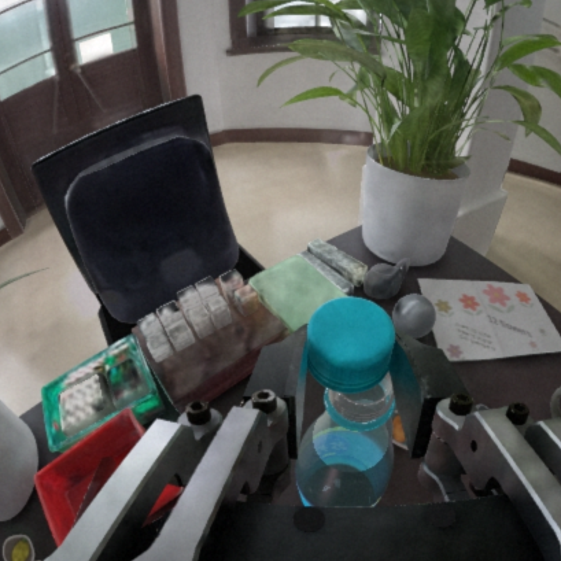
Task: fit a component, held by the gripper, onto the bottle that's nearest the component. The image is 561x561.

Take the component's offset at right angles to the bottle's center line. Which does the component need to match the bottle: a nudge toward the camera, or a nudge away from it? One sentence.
It needs a nudge toward the camera.

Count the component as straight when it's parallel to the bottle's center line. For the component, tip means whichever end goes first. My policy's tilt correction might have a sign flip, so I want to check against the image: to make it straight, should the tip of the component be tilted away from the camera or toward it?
The tip should be tilted toward the camera.

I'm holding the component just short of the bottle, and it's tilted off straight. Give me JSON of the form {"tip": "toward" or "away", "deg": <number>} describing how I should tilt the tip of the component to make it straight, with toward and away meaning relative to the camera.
{"tip": "toward", "deg": 3}

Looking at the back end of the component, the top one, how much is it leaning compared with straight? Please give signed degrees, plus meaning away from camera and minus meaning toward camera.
-3°

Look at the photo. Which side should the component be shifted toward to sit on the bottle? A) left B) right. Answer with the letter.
B
